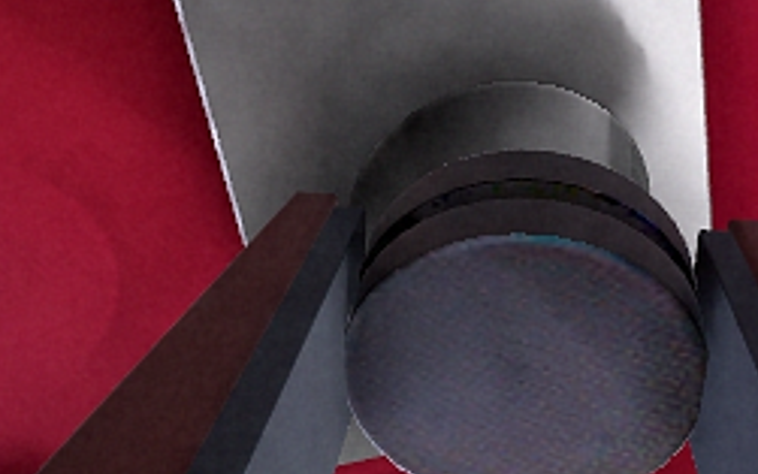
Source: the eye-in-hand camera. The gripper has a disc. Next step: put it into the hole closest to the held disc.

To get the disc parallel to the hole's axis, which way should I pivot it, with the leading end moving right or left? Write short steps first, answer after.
Leading end at (527, 285)
10 mm back along its center line: (524, 359)
If it were straight, that would be at (547, 354)
The difference has a component of 23.2 px left
At about 10.97 px/mm, that's 23.2 / 10.97 = 2.1 mm
Its tail end leans asin(2.1 / 10) = 12° that way, so its leading end points right
Answer: left

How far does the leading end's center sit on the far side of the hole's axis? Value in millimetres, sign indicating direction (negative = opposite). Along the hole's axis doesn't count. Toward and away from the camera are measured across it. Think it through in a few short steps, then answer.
Leading end at (527, 285), hole at (501, 218)
Gap along the axis ≈ 13.0 mm
Pushed straight in, it lands at (505, 212)
Its miss has a component of 4.8 px to the near side
Scale that way ≈ 7.42 px/mm
Offset = 4.8 / 7.42 = 0.6 mm
Answer: -0.6

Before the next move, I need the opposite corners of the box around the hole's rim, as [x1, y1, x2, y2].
[346, 81, 649, 340]

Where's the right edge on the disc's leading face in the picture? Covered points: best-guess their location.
(692, 260)

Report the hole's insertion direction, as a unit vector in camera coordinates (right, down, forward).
[-0.16, -0.40, 0.90]

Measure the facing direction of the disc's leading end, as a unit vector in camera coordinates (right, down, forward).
[0.05, -0.44, 0.89]
